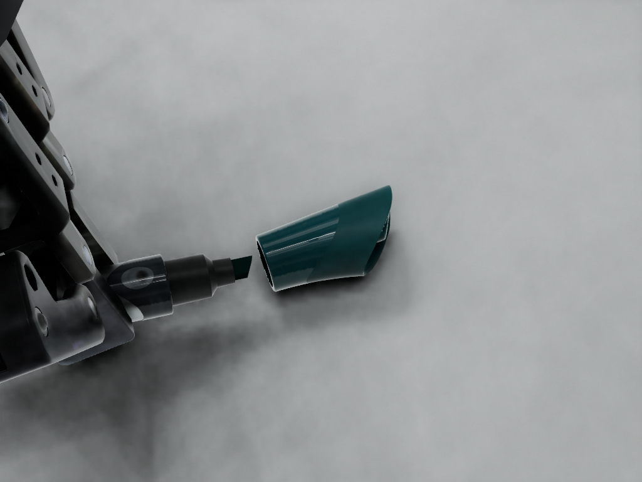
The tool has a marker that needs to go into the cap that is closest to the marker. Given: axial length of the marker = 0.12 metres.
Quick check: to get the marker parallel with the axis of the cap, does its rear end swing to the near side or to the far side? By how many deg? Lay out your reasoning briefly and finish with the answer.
If it were straight, the marker would be seen about 86° from end-on
It's seen about 82° from end-on
Its rear end leans 86 - 82 = 4° to the near side, so its leading end points to the far side
Final answer: far side, 4 degrees
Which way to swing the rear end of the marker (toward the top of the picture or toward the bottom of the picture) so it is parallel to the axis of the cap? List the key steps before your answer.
Leading end at (253, 263)
30 mm back along its center line: (144, 285)
If it were straight, that would be at (148, 298)
The difference has a component of 13.5 px toward the top of the picture
At about 3.72 px/mm, that's 13.5 / 3.72 = 3.6 mm
Its rear end leans asin(3.6 / 30) = 7° that way, so its leading end points toward the bottom of the picture
Final answer: down
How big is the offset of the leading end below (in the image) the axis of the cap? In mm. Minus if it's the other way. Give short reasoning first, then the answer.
Leading end at (253, 263), cap at (264, 263)
Gap along the axis ≈ 3.3 mm
Pushed straight in, it lands at (264, 259)
Its miss has a component of 4.5 px toward the top of the picture
Scale that way ≈ 3.65 px/mm
Offset = 4.5 / 3.65 = 1.2 mm
Final answer: -1.2
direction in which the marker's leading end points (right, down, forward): [0.96, -0.20, 0.19]
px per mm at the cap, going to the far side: 0.3
